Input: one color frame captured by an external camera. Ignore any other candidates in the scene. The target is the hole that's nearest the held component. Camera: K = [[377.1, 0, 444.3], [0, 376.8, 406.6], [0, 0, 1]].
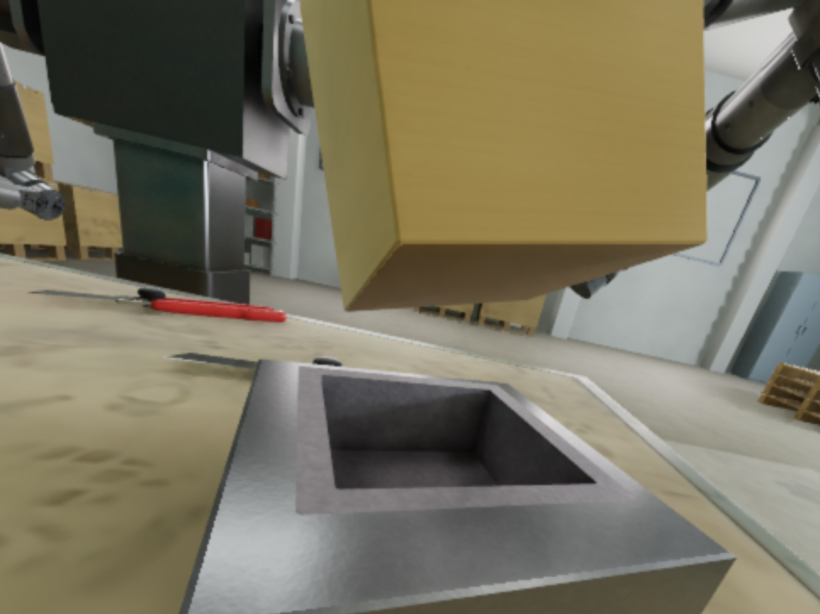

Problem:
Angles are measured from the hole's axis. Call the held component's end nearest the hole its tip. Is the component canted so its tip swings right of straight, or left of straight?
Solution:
Right
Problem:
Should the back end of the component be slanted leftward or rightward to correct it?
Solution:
It should be slanted rightward.
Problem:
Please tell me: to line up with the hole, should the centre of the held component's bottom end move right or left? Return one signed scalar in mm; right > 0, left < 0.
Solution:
-5.9
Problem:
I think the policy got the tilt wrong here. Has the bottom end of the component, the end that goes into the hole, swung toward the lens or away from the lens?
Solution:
toward
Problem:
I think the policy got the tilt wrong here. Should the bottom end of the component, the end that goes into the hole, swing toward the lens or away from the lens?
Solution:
away
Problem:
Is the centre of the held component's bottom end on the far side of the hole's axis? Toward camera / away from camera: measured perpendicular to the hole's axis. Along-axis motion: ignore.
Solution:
no
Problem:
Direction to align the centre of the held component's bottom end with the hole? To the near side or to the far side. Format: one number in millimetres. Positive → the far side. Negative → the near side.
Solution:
+9.2
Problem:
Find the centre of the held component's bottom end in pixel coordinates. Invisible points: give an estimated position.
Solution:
(490, 284)
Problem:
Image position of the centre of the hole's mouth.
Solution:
(440, 421)
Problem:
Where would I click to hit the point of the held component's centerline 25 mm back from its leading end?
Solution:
(482, 198)
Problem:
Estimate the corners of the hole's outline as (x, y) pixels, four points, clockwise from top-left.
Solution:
(320, 374), (489, 389), (598, 483), (335, 489)
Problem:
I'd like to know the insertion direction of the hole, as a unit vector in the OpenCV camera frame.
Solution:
[-0.21, 0.91, 0.36]
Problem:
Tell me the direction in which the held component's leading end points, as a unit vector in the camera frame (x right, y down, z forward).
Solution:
[0.11, 0.98, 0.13]
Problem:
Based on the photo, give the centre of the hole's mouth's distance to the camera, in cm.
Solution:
14.4 cm
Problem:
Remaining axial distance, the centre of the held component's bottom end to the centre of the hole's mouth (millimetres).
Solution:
52.6 mm
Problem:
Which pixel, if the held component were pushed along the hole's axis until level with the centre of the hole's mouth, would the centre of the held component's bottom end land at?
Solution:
(453, 435)
